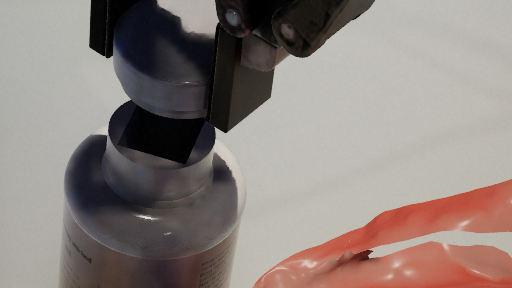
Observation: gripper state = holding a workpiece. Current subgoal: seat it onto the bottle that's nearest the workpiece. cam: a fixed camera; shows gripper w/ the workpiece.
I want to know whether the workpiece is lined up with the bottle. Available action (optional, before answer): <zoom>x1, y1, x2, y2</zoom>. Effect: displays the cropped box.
<zoom>40, 0, 290, 250</zoom>
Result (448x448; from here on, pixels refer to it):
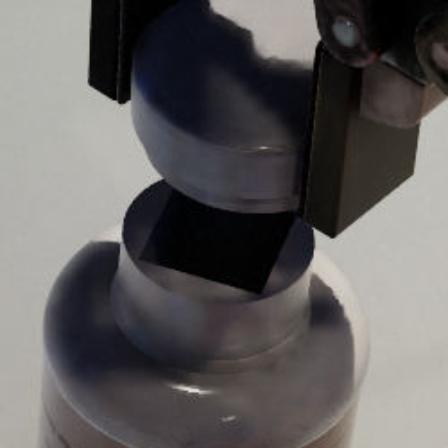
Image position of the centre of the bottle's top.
(219, 235)
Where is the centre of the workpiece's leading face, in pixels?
(252, 133)
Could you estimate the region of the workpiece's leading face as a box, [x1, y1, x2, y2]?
[141, 56, 364, 212]
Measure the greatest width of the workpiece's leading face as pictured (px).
223
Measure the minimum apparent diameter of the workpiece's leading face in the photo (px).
156
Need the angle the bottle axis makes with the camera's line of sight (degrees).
46
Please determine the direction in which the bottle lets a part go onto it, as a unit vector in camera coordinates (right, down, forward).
[-0.12, 0.71, 0.69]
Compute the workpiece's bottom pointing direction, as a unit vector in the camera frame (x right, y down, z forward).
[-0.08, 0.68, 0.72]
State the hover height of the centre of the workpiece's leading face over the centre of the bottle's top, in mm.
17.8
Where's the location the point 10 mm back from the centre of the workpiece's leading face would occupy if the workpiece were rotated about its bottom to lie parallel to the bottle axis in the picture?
(258, 86)
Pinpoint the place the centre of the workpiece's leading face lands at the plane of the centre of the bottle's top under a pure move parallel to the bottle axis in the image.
(242, 212)
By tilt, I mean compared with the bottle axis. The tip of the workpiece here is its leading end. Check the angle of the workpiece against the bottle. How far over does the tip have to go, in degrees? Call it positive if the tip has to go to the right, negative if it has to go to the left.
-2°
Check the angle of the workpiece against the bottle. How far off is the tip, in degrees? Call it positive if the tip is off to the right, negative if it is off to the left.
+2°
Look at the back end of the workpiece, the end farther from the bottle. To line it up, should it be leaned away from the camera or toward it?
Away
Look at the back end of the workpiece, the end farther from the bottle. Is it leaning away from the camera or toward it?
Toward it
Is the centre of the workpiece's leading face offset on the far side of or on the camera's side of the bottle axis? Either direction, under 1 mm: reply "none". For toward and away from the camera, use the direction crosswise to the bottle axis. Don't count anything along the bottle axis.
Far side
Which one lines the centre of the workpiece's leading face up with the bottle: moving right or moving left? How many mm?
3.4 mm left
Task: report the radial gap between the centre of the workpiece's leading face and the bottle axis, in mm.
7.1
